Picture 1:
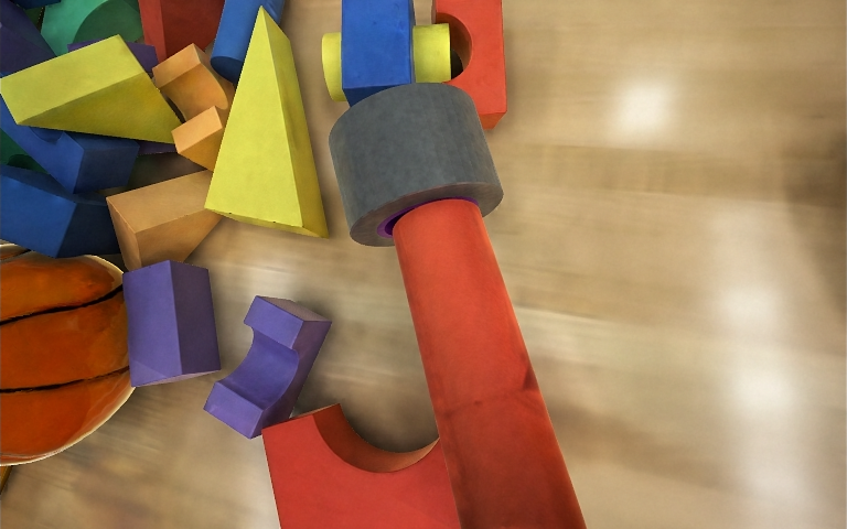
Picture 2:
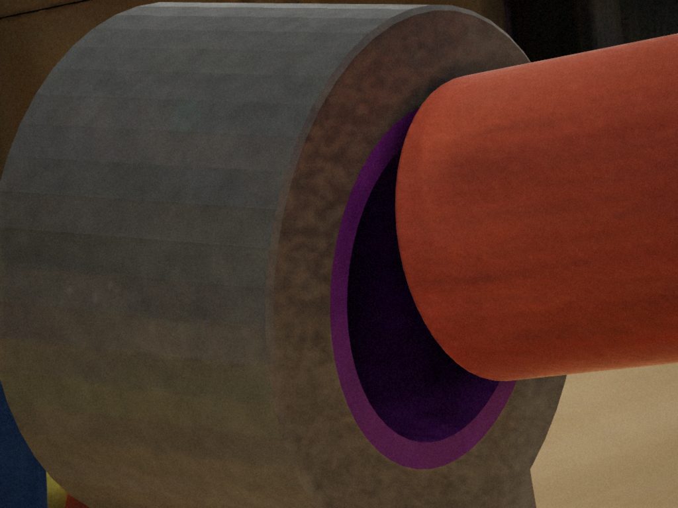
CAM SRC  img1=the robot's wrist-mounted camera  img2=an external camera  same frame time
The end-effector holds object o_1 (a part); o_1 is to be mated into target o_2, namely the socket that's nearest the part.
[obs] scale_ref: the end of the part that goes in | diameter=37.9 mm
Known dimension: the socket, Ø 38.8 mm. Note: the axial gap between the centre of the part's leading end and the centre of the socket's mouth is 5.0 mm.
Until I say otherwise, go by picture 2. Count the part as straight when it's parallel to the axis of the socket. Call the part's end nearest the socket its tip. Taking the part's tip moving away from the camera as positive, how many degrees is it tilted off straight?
3°
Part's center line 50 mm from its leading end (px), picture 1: (468, 339)
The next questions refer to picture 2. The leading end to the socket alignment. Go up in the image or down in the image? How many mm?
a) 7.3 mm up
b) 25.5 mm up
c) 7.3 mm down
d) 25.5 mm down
c
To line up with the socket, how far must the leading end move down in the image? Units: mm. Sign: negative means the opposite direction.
7.3
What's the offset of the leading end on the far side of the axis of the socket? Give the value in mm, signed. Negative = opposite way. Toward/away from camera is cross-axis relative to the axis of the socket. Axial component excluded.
1.5
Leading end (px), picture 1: (436, 223)
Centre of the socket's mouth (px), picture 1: (427, 219)
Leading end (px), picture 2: (486, 228)
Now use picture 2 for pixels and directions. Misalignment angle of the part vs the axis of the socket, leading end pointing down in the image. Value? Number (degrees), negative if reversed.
10
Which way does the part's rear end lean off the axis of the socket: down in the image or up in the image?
Up
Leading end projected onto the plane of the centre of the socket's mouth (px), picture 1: (433, 212)
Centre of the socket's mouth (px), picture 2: (440, 285)
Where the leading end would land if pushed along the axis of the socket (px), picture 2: (452, 226)
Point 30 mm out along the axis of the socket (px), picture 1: (446, 285)
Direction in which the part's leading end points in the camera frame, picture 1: [-0.23, -0.90, 0.38]
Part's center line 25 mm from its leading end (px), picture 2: (663, 201)
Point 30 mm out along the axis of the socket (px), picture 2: (657, 304)
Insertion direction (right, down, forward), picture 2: [-0.81, -0.06, 0.59]
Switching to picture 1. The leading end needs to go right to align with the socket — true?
No
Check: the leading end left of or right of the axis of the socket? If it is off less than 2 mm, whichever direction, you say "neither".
Right
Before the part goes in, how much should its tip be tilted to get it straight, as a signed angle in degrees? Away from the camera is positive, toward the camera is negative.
-11°
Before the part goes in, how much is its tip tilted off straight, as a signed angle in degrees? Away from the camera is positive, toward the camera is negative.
+11°
